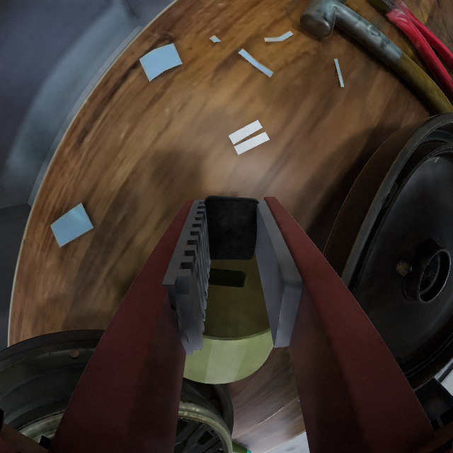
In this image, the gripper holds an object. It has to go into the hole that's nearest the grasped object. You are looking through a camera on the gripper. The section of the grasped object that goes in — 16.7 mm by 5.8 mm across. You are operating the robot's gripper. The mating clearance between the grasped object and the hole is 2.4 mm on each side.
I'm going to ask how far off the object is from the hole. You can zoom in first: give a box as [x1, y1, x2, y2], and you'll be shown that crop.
[140, 180, 340, 380]
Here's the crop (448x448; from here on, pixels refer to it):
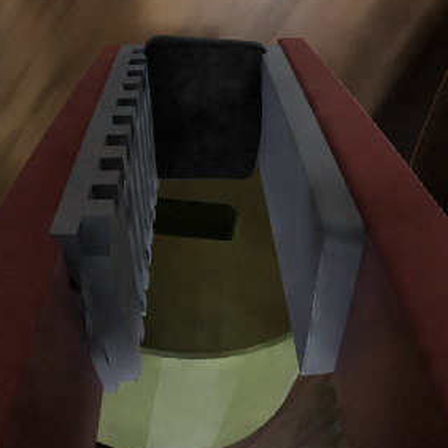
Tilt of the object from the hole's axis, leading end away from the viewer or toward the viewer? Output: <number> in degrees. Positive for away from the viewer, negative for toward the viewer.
1
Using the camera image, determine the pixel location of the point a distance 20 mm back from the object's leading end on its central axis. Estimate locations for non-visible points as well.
(209, 50)
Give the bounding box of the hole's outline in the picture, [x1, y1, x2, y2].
[118, 194, 240, 241]
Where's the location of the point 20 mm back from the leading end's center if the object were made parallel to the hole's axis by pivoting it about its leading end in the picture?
(223, 51)
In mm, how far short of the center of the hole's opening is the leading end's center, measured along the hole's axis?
14 mm
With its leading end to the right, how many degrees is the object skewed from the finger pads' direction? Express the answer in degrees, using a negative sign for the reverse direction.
-5
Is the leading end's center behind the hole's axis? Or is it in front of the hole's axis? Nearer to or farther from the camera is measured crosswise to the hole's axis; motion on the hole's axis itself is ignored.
in front
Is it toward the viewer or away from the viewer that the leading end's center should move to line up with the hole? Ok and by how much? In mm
away, 7 mm
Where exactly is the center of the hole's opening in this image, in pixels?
(179, 217)
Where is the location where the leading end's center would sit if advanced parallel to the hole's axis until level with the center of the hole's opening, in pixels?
(189, 244)
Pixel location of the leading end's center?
(201, 176)
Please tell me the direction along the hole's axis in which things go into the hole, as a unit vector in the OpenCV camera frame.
[-0.14, 0.90, 0.42]
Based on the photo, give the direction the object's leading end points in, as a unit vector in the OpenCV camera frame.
[-0.04, 0.90, 0.43]
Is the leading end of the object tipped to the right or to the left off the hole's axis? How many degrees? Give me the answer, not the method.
right, 6 degrees
